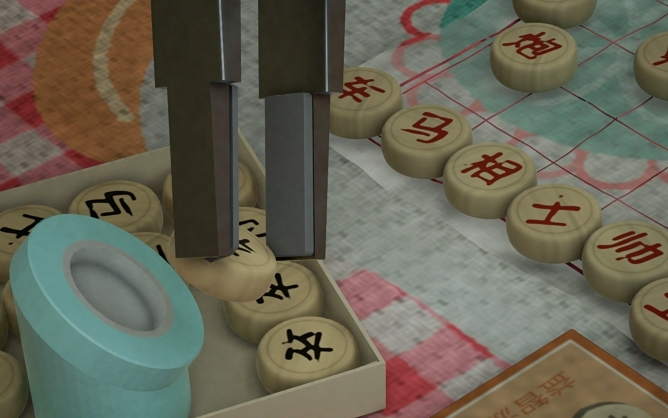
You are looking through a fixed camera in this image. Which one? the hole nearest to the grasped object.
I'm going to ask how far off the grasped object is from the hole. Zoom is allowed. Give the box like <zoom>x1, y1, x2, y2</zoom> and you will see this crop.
<zoom>0, 98, 320, 418</zoom>
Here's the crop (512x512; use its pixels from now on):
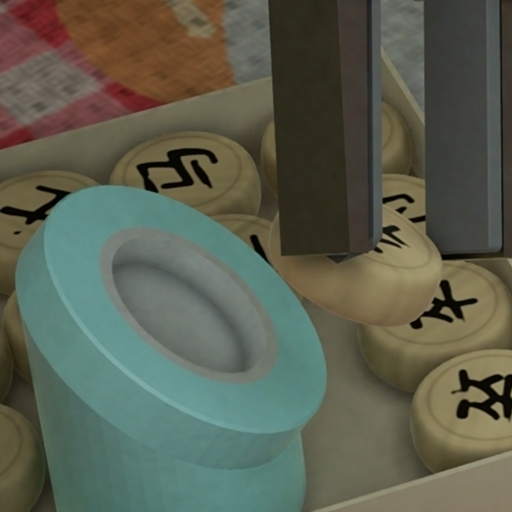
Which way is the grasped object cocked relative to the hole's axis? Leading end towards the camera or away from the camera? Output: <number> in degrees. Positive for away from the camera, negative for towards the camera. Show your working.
Leading end at (340, 284)
10 mm back along its center line: (366, 233)
If it were straight, that would be at (374, 242)
The difference has a component of 3.3 px away from the camera
At about 3.04 px/mm, that's 3.3 / 3.04 = 1.1 mm
Its tail end leans asin(1.1 / 10) = 6° that way, so its leading end points towards the camera
So: -6
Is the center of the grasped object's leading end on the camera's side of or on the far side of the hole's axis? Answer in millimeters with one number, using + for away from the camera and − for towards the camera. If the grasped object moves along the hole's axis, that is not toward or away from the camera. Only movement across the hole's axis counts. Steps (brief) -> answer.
Leading end at (340, 284), hole at (189, 304)
Gap along the axis ≈ 27.7 mm
Pushed straight in, it lands at (249, 396)
Its miss has a component of 34.4 px towards the camera
Scale that way ≈ 3.19 px/mm
Offset = 34.4 / 3.19 = 10.8 mm
So: -10.8
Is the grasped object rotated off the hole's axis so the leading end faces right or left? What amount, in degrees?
Right, 11°
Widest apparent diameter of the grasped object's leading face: 166 px
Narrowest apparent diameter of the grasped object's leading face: 66 px
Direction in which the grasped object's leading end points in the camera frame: [-0.43, 0.83, 0.35]
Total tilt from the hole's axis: 13°
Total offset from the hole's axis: 20.4 mm
